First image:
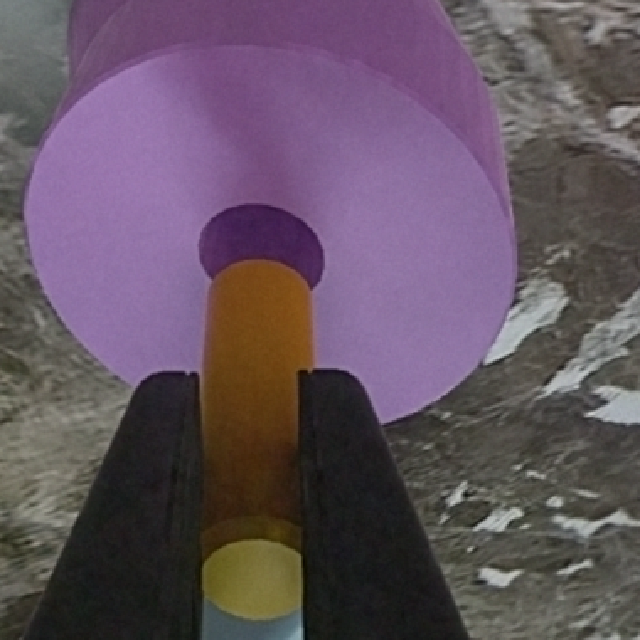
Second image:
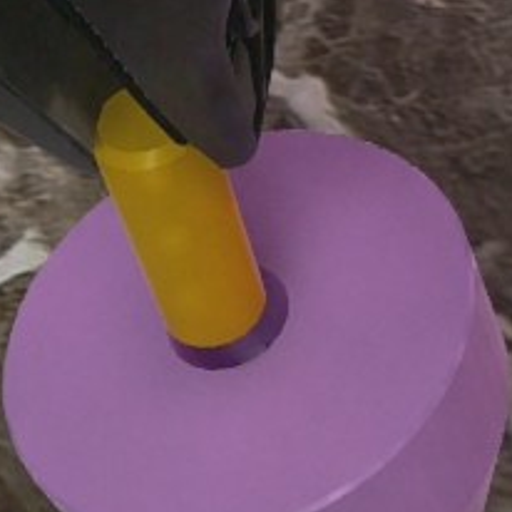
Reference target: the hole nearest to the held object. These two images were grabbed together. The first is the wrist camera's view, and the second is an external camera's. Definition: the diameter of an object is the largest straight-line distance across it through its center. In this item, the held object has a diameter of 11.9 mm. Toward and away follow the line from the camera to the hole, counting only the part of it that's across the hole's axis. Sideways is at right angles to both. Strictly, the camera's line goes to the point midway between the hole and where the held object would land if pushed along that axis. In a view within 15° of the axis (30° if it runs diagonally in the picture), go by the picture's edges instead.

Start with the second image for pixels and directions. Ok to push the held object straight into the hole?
Not yet. Swing the held object's rear end 6° left and 3° away from the camera, pivoting on its leading end. Shift the held object 2 mm away from the camera. Then slide it straight in.

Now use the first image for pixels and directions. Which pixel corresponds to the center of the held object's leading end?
(259, 294)

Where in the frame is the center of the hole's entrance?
(260, 255)

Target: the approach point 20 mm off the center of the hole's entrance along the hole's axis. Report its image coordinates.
(235, 403)

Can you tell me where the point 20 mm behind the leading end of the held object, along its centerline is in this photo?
(258, 452)

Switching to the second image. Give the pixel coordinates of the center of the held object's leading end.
(215, 309)

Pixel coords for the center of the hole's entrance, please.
(227, 316)

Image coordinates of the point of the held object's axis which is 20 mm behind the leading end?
(173, 195)

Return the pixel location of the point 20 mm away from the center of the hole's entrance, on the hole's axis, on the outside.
(165, 208)

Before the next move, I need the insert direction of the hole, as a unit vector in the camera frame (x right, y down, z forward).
[0.32, 0.60, 0.73]

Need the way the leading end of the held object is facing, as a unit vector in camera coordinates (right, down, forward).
[0.20, 0.61, 0.76]

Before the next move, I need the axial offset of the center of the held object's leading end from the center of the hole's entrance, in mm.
4

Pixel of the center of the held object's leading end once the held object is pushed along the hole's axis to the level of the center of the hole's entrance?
(227, 329)

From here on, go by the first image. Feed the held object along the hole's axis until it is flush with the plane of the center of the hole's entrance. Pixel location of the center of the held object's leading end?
(263, 268)

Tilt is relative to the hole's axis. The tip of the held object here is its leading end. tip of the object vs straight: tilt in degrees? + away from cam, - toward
+2°
